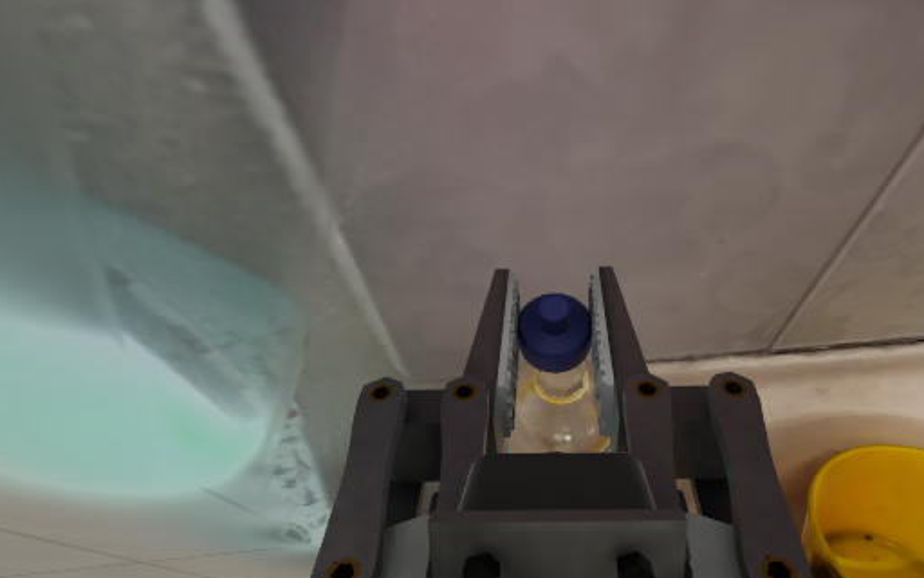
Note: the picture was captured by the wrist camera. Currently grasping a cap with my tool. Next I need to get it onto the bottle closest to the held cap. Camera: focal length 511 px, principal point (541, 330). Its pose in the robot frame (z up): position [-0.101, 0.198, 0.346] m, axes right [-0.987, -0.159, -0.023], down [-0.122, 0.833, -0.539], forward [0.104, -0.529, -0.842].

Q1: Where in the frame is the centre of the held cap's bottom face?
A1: (555, 339)
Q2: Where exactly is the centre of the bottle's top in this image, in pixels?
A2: (560, 367)
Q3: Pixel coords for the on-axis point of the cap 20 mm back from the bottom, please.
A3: (554, 311)
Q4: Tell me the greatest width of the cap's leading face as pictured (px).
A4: 73 px
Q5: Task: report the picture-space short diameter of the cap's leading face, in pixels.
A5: 66 px
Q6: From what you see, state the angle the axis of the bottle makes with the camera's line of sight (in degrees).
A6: 28°
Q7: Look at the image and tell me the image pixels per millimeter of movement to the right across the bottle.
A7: 2.6
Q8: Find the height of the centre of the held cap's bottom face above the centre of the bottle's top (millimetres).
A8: 25.9 mm
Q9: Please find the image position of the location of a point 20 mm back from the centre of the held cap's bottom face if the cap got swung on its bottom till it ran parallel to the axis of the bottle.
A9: (555, 305)
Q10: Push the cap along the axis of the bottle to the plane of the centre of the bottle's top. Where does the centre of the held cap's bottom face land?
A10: (555, 374)
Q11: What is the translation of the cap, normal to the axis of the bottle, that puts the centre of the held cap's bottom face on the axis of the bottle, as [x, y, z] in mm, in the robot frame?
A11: [-1.8, -3.4, 0.0]
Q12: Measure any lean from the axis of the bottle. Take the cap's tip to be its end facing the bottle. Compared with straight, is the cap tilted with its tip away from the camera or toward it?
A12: It's tilted with its tip away from the camera.
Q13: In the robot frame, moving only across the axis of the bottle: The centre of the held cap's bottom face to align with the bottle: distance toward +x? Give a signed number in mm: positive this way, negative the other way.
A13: -1.8
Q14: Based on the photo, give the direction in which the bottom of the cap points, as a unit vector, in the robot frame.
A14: [0.00, -0.11, -0.99]
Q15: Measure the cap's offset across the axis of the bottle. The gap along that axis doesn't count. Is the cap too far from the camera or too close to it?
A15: Too close to the camera, by 3.1 mm.
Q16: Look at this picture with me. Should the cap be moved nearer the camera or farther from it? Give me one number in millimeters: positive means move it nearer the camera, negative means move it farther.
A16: -3.1 mm
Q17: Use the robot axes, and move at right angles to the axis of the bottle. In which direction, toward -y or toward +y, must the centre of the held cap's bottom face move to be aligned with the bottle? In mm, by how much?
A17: -y, 3.4 mm
